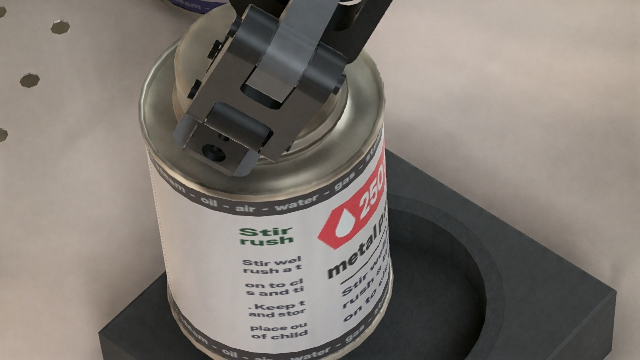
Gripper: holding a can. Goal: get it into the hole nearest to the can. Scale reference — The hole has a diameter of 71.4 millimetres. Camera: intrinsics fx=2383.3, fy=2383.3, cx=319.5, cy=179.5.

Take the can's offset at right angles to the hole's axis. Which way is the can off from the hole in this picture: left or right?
left

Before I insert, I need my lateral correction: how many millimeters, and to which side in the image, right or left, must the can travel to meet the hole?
24.2 mm, right

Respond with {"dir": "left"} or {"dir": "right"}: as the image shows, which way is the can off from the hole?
{"dir": "left"}
